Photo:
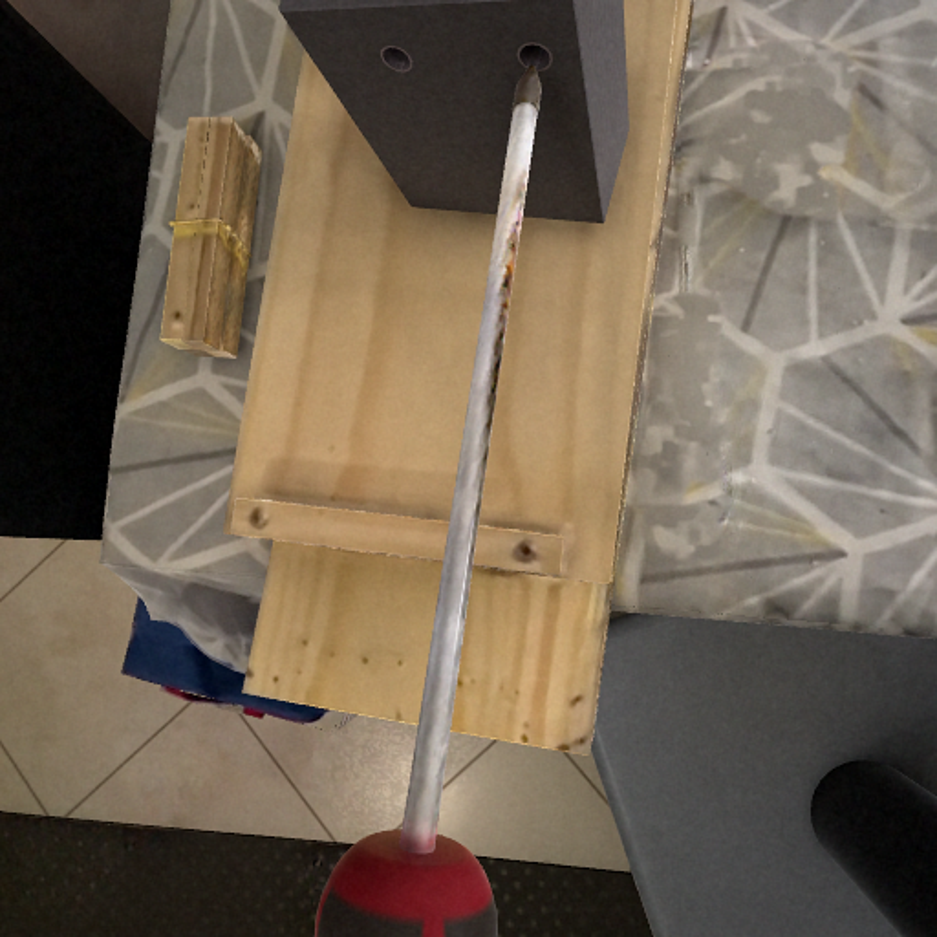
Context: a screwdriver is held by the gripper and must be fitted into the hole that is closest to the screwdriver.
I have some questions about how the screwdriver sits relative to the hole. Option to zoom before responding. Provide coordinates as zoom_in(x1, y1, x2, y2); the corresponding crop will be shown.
zoom_in(410, 0, 630, 220)
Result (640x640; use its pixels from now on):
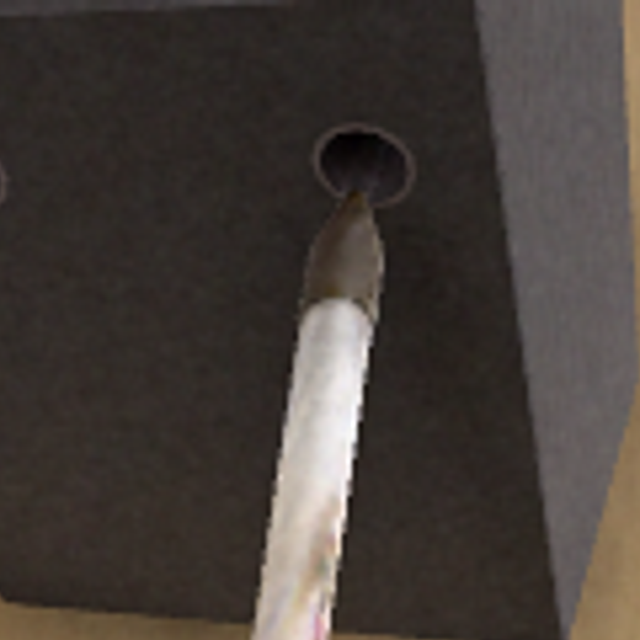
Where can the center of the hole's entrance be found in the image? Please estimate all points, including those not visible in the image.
(363, 166)
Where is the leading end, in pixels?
(353, 199)
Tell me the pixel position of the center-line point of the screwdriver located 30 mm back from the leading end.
(317, 523)
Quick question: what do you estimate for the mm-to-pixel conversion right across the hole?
13.3
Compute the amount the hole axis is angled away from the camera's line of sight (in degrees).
50 deg
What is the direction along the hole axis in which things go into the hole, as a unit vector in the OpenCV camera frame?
[0.27, -0.96, 0.07]
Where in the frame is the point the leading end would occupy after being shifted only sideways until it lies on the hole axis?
(344, 235)
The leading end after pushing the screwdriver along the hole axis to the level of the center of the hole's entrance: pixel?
(374, 127)
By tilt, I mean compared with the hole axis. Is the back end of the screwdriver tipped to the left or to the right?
right
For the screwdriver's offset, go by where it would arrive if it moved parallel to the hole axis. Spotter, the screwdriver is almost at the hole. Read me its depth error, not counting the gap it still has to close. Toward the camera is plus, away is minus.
+4 mm
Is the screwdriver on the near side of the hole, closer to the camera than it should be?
Yes
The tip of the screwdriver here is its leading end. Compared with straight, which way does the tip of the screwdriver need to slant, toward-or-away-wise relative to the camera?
Toward the camera
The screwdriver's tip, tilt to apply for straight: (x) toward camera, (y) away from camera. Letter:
x
